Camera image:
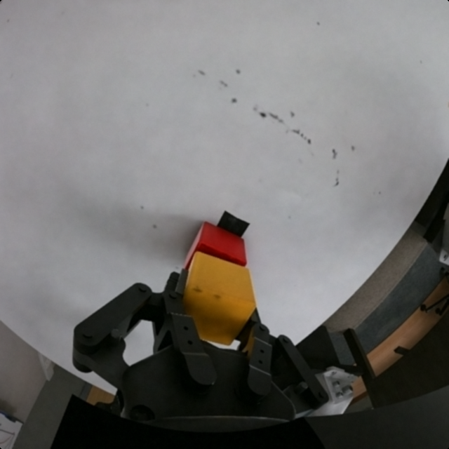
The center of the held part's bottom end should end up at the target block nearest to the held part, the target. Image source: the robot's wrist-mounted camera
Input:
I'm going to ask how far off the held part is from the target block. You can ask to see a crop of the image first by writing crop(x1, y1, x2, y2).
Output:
crop(150, 220, 300, 370)
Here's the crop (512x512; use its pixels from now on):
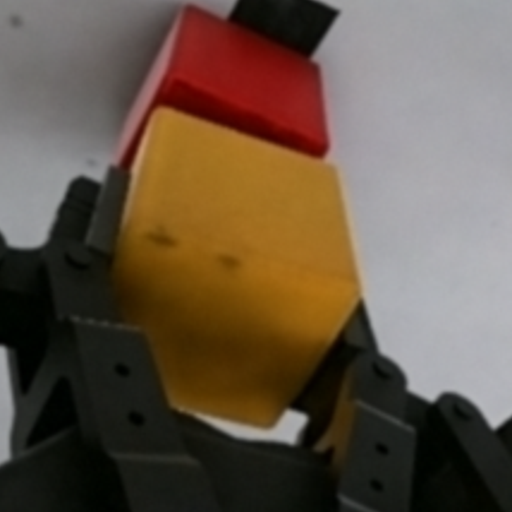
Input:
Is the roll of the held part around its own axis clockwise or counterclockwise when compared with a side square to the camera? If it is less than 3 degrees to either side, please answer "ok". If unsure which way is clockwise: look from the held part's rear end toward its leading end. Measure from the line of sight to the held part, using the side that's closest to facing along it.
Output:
clockwise
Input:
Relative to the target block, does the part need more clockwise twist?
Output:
Yes.
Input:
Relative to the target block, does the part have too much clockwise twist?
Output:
No.
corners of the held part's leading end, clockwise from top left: (157, 101), (340, 163), (268, 299), (103, 248)
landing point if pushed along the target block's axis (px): (219, 184)
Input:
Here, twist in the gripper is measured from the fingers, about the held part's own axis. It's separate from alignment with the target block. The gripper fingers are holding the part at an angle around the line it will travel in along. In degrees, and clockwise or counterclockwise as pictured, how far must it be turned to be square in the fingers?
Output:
6 degrees, clockwise
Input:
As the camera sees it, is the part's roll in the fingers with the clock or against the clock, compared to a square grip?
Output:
against the clock
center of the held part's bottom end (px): (217, 209)
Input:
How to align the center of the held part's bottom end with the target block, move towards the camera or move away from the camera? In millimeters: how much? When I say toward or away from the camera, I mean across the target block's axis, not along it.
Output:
1.0 mm towards
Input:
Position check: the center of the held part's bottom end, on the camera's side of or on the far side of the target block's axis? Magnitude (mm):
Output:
1.0 mm to the far side
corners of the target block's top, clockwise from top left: (166, 73), (333, 148), (249, 269), (98, 207)
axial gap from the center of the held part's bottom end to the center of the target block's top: 10.6 mm
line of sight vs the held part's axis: 35 degrees
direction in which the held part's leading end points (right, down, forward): [-0.01, -0.35, 0.94]
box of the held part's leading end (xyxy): [103, 101, 340, 299]
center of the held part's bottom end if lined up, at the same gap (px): (208, 205)
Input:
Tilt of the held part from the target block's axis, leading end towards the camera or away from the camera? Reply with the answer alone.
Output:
away
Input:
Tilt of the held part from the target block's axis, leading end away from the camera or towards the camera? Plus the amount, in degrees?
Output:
3 degrees away
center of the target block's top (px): (211, 180)
